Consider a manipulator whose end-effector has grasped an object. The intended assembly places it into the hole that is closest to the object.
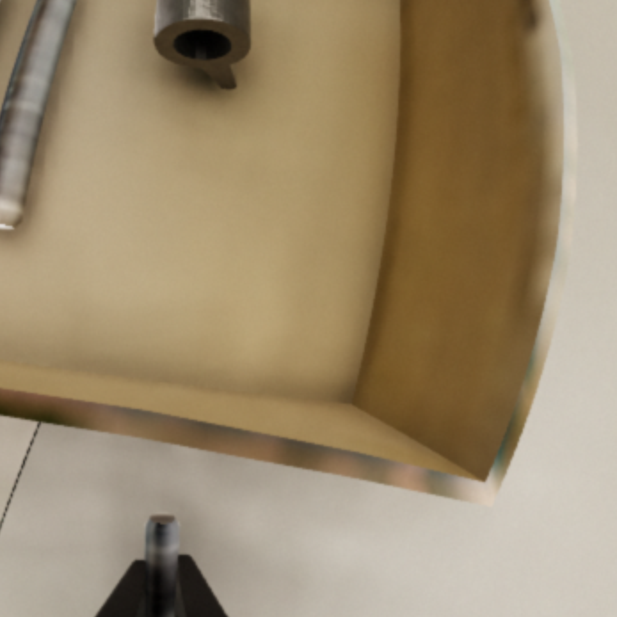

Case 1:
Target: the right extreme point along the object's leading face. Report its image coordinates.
(179, 518)

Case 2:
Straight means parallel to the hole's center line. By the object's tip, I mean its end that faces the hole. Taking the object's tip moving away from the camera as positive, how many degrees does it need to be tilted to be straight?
3°

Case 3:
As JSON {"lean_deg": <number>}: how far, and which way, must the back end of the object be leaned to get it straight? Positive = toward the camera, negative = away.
{"lean_deg": 3}

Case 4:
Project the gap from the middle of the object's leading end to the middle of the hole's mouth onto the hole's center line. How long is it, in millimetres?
114.6 mm

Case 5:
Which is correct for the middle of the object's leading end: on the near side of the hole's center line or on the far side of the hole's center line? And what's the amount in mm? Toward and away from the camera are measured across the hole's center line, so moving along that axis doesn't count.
near side, 0.3 mm

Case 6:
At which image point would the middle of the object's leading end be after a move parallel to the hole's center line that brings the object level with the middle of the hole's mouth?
(181, 43)

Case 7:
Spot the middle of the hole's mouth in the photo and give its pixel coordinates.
(202, 45)

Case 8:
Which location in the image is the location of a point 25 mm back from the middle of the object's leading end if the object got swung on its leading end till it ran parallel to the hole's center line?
(159, 604)

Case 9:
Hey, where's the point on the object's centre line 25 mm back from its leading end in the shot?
(160, 601)

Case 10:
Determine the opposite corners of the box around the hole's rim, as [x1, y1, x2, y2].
[173, 29, 232, 59]

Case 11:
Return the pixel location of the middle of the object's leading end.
(162, 517)

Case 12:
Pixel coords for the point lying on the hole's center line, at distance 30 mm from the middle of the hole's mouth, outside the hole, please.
(199, 150)

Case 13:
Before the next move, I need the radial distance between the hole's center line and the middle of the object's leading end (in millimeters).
4.9 mm
